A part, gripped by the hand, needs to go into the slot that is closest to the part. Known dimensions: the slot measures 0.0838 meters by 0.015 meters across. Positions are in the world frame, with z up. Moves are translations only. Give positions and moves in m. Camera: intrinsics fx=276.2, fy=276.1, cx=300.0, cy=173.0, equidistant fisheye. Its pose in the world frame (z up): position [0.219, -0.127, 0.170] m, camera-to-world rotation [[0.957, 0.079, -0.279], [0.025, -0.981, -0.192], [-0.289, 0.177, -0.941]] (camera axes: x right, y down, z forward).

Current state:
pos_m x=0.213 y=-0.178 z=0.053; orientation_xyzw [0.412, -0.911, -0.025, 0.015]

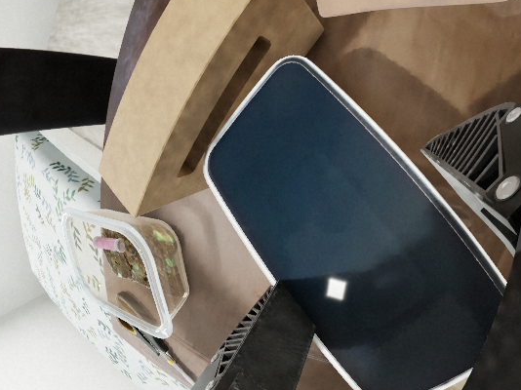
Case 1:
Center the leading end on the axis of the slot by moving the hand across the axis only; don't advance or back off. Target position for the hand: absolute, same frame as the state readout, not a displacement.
x=0.209 y=-0.183 z=0.062
